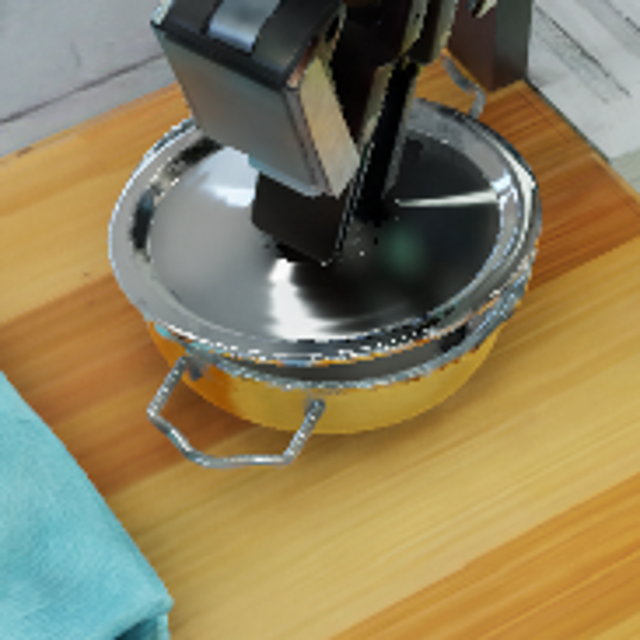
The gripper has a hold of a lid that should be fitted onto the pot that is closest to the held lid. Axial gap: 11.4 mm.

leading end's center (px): x=323, y=227
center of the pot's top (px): x=325, y=226
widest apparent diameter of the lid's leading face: 371 px
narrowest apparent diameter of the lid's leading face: 229 px
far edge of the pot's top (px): x=332, y=80
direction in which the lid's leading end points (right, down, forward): [0.12, 0.72, 0.68]
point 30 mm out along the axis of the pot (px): x=330, y=134
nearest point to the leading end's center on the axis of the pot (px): x=327, y=192
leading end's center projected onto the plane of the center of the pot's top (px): x=322, y=261
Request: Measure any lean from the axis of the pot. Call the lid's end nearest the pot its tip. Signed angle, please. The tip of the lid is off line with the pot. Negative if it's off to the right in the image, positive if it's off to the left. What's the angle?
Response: -7°
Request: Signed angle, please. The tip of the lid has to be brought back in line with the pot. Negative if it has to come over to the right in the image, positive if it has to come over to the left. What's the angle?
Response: 7°
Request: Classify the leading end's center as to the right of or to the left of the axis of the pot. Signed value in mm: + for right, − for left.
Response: -0.4
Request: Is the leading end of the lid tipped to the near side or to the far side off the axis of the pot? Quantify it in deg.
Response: near side, 8°
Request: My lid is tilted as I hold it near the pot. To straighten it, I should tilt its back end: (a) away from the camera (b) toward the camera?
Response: b
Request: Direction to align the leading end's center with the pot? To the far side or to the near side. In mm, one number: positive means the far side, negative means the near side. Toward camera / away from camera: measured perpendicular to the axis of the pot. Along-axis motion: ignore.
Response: 11.2
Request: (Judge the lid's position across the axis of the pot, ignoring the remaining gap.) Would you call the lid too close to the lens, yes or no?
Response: Yes
